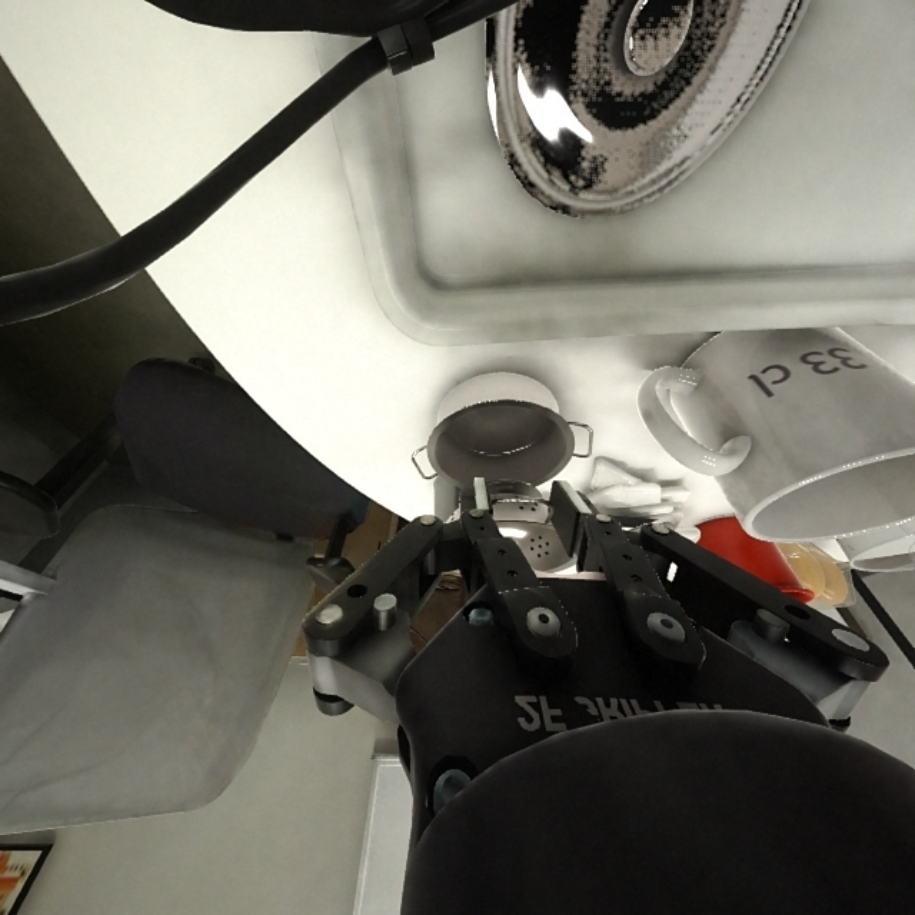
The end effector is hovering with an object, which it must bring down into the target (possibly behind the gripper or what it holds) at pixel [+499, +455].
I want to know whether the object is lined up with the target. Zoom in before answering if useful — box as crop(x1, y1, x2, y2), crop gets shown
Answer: crop(390, 360, 600, 570)
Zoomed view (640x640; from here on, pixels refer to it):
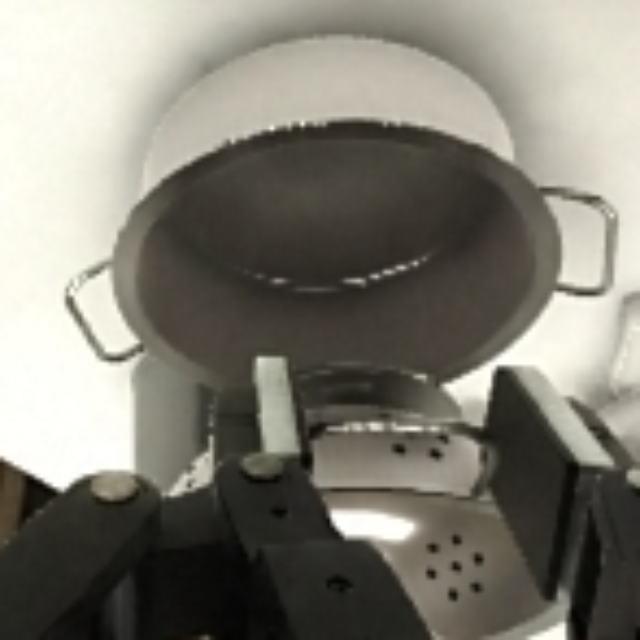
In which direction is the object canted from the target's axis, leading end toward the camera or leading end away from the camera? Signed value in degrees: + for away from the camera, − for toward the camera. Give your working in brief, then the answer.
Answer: If it were straight, the object would be seen about 59° from end-on
It's seen about 61° from end-on
Its rear end leans 61 - 59 = 2° away from the camera, so its leading end points toward the camera
Answer: -2
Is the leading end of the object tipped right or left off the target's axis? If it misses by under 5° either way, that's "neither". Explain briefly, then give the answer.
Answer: Leading end at (341, 427)
20 mm back along its center line: (345, 505)
If it were straight, that would be at (346, 504)
The difference has a component of 1.2 px left
At about 4.49 px/mm, that's 1.2 / 4.49 = 0.3 mm
Its rear end leans asin(0.3 / 20) = 1° that way, so its leading end points right
Answer: neither
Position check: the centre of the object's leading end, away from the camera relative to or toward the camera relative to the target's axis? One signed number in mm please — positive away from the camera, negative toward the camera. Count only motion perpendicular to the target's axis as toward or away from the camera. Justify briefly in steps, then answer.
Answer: Leading end at (341, 427), target at (331, 289)
Gap along the axis ≈ 19.2 mm
Pushed straight in, it lands at (336, 360)
Its miss has a component of 71.1 px away from the camera
Scale that way ≈ 2.51 px/mm
Offset = 71.1 / 2.51 = 28.3 mm
Answer: 28.3
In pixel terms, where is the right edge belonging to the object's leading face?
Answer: (463, 422)
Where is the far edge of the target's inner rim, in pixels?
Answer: (339, 397)
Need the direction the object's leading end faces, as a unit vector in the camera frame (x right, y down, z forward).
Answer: [0.04, -0.80, 0.60]
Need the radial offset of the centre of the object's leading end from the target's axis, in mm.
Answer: 28.3 mm
